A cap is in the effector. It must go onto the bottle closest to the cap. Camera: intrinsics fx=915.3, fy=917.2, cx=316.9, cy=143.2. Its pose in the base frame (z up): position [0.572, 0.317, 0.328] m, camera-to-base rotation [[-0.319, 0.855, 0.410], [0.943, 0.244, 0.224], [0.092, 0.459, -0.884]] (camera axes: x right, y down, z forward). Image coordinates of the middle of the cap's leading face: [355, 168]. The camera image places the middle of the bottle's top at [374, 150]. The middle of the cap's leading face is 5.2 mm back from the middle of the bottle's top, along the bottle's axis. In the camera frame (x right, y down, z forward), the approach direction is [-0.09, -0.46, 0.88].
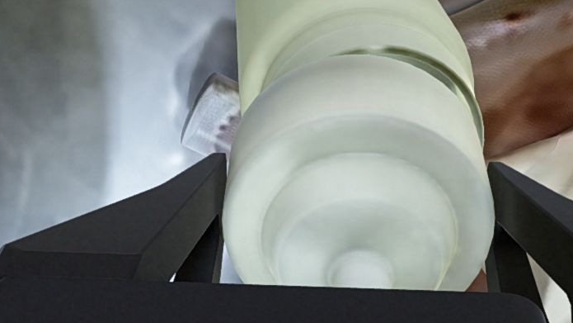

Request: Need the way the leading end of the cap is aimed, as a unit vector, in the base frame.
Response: [-0.08, 0.08, -0.99]

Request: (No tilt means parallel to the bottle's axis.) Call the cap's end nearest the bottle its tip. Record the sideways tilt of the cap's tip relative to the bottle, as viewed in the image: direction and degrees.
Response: Right, 7°

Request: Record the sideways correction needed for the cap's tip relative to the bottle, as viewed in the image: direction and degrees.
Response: Left, 7°

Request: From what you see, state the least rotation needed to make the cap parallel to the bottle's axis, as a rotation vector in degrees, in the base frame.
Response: [-5, -5, 0]

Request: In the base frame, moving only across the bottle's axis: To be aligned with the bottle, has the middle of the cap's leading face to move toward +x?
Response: no

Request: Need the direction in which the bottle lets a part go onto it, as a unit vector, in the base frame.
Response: [0.00, 0.00, -1.00]

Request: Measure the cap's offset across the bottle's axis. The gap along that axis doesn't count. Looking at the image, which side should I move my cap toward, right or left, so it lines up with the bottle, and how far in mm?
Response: Right, 5.0 mm

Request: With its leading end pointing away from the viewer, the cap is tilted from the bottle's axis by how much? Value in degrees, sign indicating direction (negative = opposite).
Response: -1

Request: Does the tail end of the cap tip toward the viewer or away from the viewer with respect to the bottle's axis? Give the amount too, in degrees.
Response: 1 degree away

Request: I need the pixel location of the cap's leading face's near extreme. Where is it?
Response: [322, 57]

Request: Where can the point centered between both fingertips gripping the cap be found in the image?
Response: [355, 184]

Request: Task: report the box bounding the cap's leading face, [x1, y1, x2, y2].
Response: [230, 53, 480, 267]

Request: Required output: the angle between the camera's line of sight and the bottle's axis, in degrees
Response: 29

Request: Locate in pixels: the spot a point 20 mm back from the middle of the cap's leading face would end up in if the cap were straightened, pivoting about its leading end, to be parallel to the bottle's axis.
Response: [368, 217]

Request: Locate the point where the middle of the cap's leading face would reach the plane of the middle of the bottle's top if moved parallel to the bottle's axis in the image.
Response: [352, 156]

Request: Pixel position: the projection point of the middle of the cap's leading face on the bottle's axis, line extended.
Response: [377, 162]
